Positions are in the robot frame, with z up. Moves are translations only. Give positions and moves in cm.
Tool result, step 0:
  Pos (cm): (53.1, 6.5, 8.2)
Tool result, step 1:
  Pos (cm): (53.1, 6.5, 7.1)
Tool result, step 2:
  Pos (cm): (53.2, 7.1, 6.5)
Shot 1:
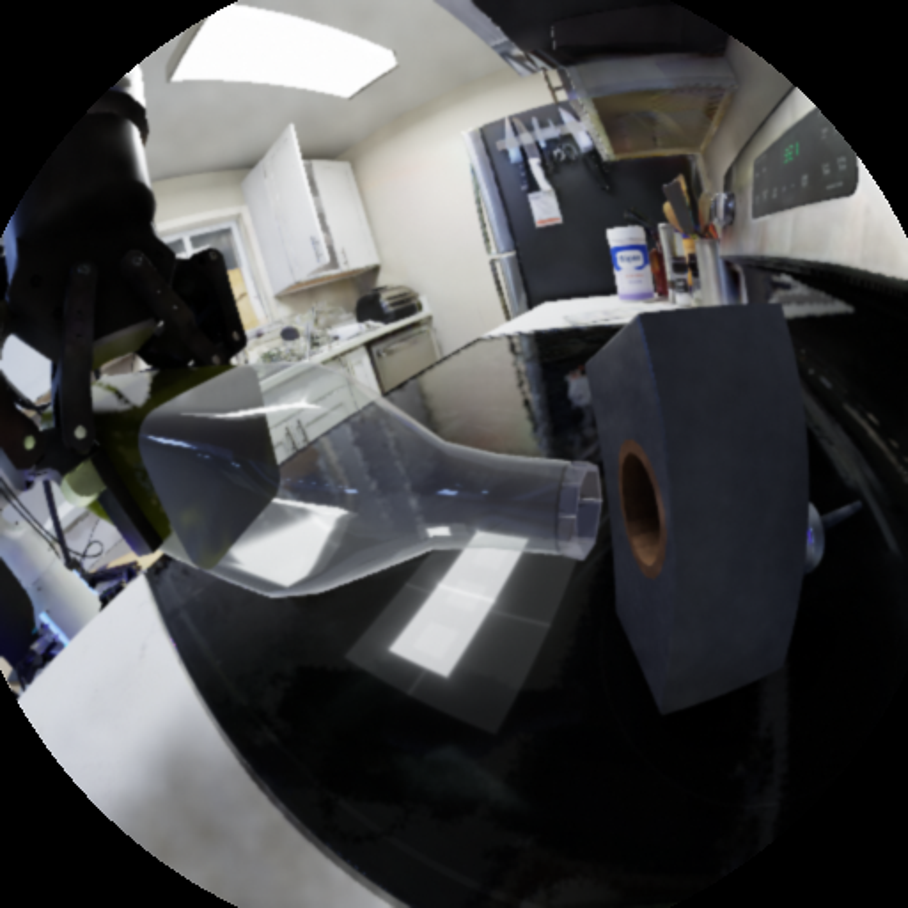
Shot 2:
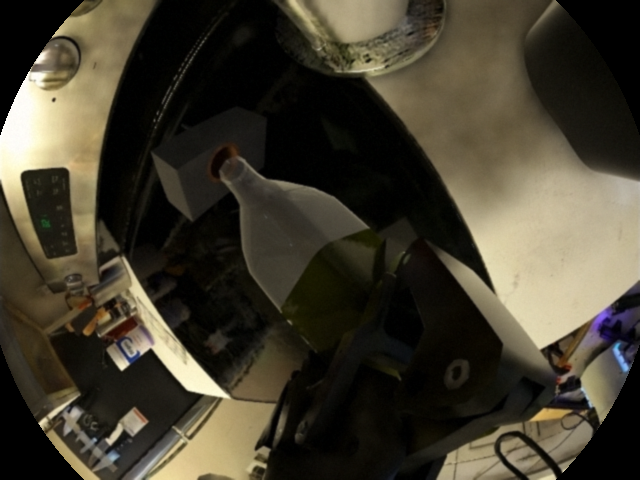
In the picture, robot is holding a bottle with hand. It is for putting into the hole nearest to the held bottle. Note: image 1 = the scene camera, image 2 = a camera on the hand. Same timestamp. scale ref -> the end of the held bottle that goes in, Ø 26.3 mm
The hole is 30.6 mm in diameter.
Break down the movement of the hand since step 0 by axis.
(0.1, 0.6, -1.7)
